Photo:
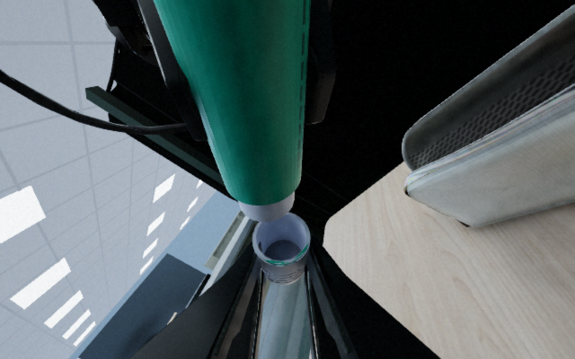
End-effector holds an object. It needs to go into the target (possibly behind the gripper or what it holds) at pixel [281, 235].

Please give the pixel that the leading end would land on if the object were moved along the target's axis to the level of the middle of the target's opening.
[271, 225]

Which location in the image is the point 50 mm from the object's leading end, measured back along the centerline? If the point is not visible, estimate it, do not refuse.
[240, 25]

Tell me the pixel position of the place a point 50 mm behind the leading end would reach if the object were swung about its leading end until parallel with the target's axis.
[240, 25]

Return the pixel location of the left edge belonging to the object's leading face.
[239, 201]

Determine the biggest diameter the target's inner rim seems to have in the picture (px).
51 px

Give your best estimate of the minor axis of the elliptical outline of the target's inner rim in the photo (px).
47 px

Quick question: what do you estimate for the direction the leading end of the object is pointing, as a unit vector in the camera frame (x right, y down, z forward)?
[0.01, 0.67, 0.74]

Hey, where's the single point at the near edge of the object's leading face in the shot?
[269, 222]

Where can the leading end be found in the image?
[266, 198]

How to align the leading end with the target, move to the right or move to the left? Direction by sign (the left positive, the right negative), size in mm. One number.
-3.9

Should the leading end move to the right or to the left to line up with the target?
right

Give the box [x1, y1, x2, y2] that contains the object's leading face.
[239, 178, 293, 221]

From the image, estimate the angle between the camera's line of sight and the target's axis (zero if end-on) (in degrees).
26°

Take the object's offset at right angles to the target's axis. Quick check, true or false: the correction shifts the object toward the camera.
True

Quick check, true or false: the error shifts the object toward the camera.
False
